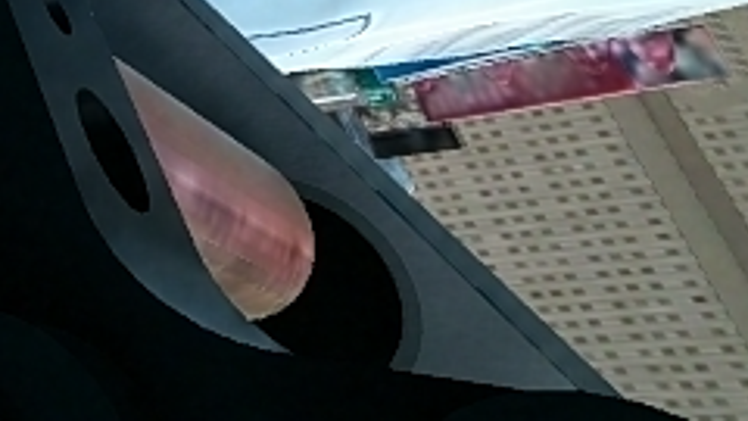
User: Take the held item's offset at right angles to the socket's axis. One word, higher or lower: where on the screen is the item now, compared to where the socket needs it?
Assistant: higher
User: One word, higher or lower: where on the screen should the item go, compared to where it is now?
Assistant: lower
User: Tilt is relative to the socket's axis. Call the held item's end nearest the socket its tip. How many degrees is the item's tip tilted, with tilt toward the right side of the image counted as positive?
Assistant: 5°
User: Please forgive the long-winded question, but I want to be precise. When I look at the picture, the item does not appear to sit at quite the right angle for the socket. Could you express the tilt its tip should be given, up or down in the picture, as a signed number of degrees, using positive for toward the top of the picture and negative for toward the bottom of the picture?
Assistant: +14°
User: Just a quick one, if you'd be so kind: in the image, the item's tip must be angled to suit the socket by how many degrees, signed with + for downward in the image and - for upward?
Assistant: -14°
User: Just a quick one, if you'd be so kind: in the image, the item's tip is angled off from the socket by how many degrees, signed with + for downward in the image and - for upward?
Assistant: +14°
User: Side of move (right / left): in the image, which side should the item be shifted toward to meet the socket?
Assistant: Right
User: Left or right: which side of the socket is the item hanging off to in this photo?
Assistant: left
